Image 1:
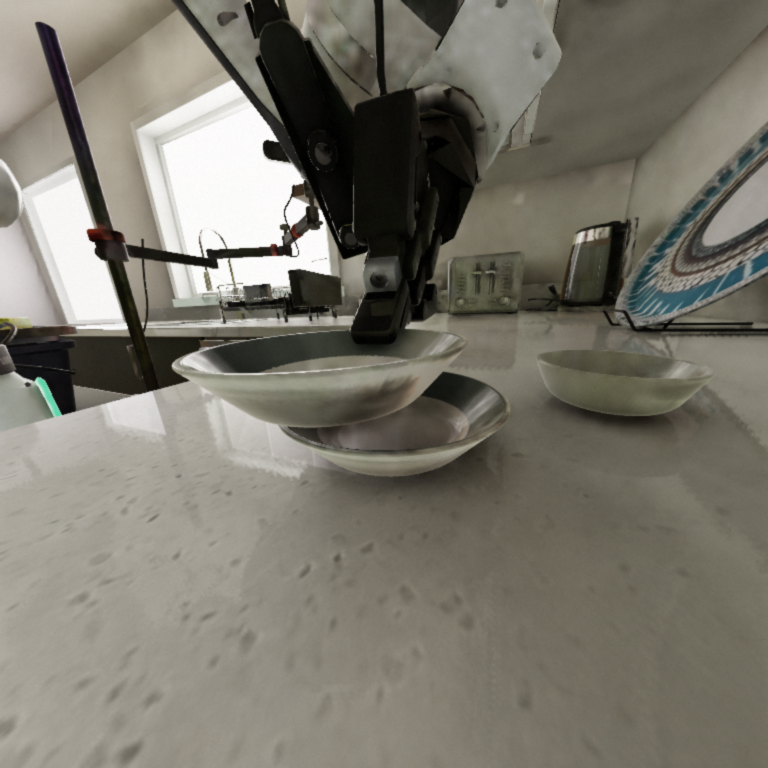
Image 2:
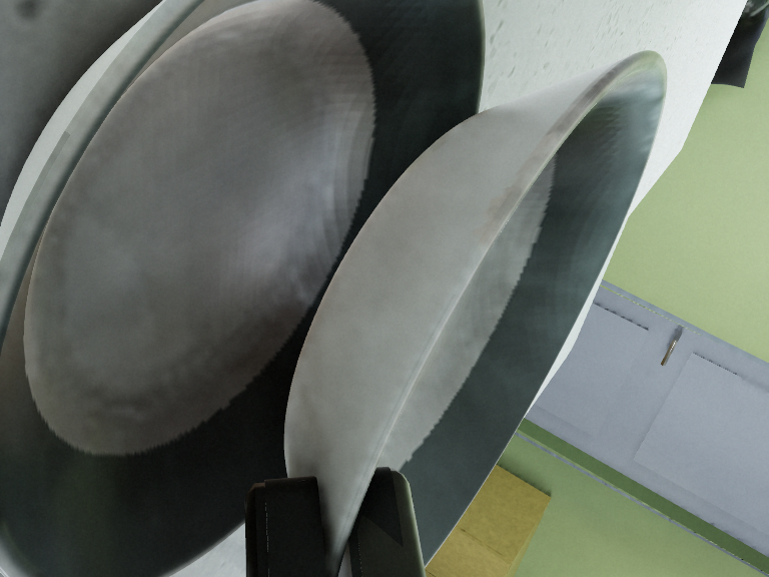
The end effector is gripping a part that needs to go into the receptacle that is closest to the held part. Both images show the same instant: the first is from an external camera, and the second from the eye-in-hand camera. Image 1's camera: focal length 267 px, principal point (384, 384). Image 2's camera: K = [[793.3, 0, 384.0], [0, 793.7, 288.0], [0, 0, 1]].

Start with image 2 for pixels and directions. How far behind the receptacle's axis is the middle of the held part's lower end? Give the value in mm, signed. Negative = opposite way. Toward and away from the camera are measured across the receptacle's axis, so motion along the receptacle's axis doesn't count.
22.7
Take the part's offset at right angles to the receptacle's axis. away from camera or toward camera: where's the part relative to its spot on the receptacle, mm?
away from camera, 22.7 mm
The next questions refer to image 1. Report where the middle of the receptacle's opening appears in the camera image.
(391, 395)
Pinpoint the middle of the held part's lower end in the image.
(339, 396)
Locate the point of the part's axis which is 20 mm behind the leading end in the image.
(333, 341)
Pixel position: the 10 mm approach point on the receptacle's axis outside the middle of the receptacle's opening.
(390, 371)
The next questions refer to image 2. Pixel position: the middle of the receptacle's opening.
(300, 276)
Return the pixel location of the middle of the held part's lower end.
(398, 296)
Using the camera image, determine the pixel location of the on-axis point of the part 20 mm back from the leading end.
(515, 360)
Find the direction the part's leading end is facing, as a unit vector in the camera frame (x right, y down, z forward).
[-0.83, -0.45, 0.34]
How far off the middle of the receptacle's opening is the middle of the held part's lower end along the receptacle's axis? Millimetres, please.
4.9 mm
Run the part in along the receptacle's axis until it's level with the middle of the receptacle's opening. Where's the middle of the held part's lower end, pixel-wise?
(371, 281)
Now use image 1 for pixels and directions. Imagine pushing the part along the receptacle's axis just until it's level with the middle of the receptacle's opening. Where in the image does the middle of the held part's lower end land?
(340, 408)
